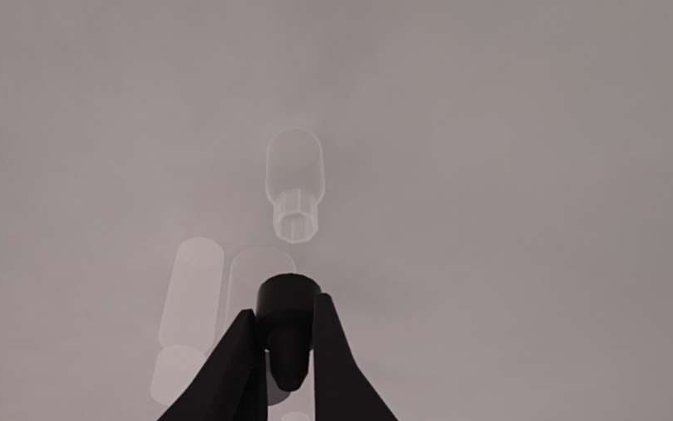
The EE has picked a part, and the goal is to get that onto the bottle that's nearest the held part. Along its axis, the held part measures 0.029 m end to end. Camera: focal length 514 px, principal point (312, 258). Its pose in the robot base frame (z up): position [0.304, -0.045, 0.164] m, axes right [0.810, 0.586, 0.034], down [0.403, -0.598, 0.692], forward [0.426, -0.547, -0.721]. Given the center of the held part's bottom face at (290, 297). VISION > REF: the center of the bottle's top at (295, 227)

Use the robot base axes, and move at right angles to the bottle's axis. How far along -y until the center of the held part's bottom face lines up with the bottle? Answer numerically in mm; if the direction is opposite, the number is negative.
-4.9
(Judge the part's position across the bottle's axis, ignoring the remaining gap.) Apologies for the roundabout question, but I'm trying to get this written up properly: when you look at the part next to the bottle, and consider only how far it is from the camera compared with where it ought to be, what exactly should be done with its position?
Move it closer to the camera
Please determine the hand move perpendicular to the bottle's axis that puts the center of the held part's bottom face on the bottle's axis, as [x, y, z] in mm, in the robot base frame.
[-1.2, 4.9, 0.0]
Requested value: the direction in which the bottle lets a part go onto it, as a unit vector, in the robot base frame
[0.00, 0.00, -1.00]
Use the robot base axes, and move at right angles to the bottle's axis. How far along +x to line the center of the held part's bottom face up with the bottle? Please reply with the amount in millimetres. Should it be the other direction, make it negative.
-1.2
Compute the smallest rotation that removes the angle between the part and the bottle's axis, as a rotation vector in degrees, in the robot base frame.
[2, 3, 0]
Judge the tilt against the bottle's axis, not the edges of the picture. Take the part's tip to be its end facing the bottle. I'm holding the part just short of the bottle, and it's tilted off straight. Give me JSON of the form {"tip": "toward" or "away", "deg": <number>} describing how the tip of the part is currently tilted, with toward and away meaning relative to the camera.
{"tip": "away", "deg": 3}
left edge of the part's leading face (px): (256, 297)
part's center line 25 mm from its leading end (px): (288, 370)
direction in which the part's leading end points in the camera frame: [-0.01, -0.66, 0.76]
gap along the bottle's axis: 24.4 mm
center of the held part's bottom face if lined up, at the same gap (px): (296, 285)
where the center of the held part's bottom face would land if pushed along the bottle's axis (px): (289, 238)
